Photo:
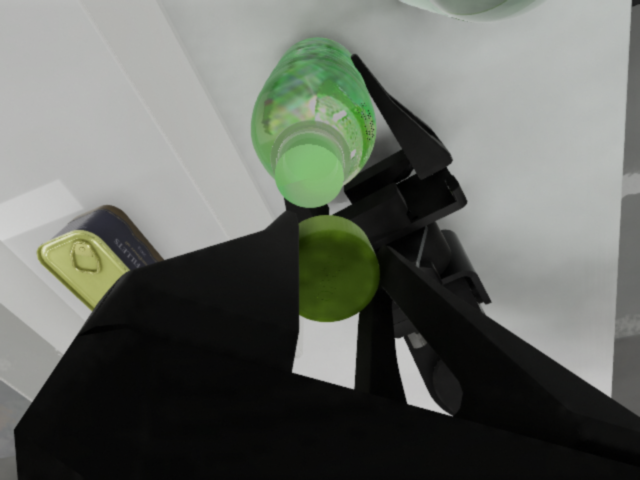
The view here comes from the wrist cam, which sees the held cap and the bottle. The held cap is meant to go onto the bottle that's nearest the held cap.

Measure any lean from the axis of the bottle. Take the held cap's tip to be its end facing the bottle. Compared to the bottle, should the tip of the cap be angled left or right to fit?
Right.

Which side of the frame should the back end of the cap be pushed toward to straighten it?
Left

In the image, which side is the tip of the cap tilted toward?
Left

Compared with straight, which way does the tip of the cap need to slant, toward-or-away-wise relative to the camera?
Toward the camera

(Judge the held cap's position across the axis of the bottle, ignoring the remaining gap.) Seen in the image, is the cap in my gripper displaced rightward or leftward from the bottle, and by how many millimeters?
Rightward, 7.3 mm

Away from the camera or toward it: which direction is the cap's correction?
Toward the camera.
